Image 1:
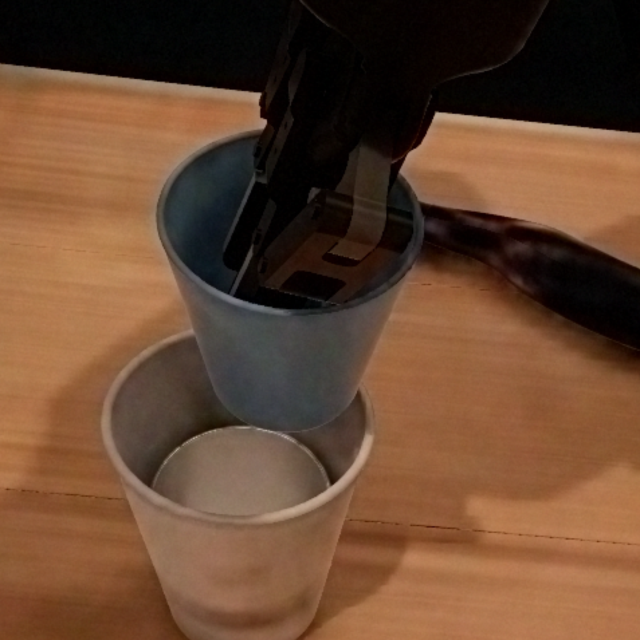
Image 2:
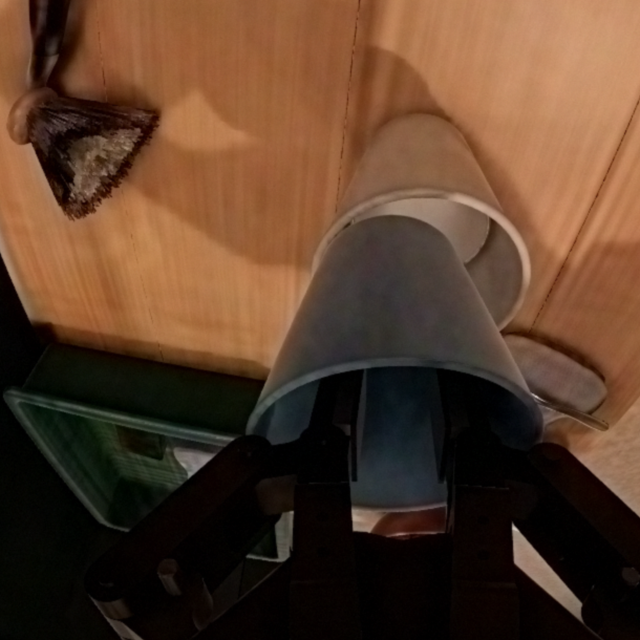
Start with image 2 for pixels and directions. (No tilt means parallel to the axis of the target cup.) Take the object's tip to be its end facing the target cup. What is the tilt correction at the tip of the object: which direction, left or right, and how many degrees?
Right, 3°
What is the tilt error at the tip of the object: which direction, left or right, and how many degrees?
Left, 3°
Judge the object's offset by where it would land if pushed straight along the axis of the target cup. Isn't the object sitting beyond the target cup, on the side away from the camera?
No
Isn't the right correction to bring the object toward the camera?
No
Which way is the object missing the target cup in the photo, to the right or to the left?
It's missing it to the left.
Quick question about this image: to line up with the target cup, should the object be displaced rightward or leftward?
It should be displaced rightward.
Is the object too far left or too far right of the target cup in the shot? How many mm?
Left, 12.2 mm
